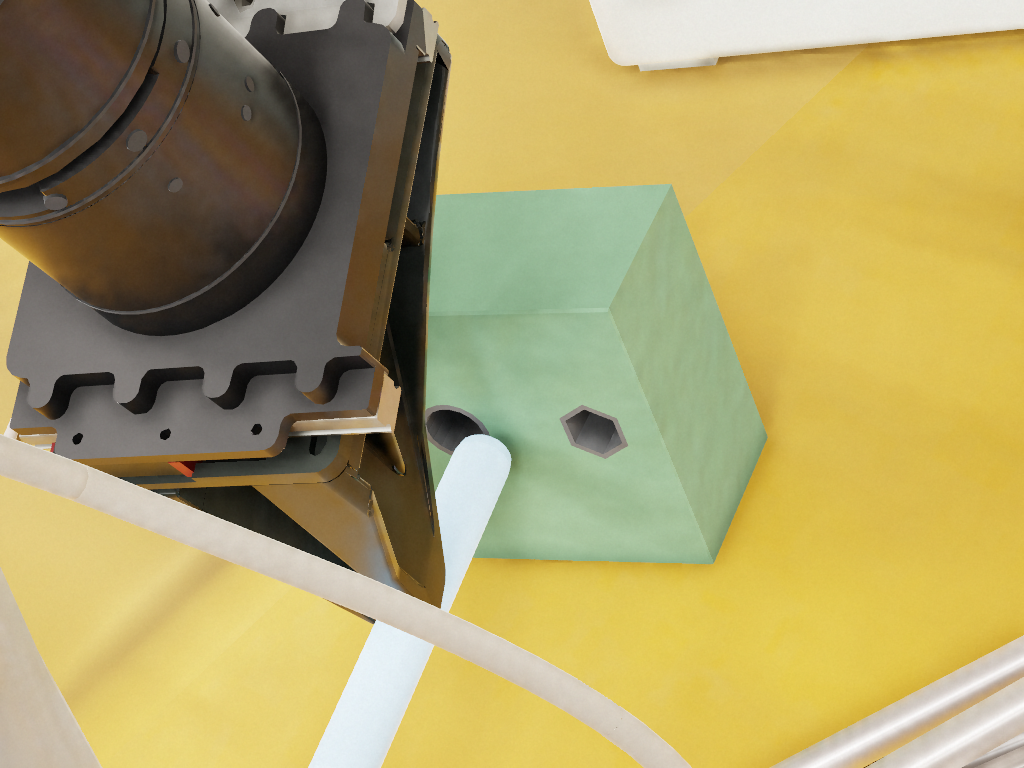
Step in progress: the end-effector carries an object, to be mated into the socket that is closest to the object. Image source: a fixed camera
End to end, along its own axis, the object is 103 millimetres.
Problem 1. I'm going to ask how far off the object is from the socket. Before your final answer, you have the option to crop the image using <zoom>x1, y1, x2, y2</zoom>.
<zoom>350, 330, 600, 580</zoom>
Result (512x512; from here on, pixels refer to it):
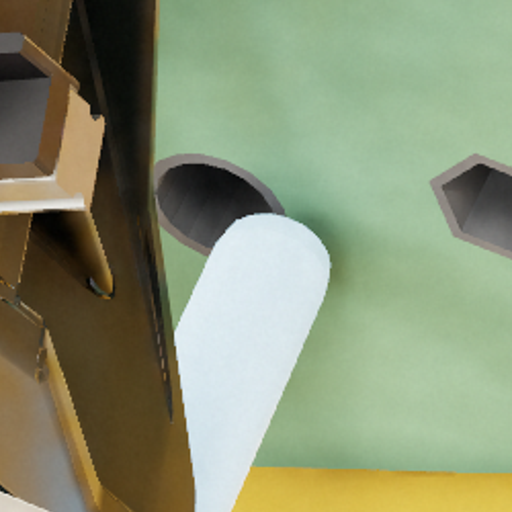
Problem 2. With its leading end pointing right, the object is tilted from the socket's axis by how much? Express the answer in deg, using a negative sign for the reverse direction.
-3
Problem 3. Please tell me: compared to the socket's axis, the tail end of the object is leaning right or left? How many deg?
right, 3 deg
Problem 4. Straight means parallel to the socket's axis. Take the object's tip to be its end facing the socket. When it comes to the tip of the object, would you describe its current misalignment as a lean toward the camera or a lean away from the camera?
Away
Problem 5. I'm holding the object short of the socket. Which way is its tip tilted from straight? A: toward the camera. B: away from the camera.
B
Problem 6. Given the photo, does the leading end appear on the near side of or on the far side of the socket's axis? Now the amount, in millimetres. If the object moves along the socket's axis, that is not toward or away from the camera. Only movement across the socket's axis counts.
near side, 4 mm
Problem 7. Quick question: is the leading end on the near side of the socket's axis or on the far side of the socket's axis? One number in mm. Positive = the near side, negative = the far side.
4
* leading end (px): (280, 247)
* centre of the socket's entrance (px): (215, 208)
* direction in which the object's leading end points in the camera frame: [0.30, -0.68, 0.67]
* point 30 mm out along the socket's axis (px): (113, 398)
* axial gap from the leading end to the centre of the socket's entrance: 4 mm
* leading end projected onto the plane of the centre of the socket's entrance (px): (291, 224)
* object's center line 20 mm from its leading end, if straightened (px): (213, 374)
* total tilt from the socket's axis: 3 deg
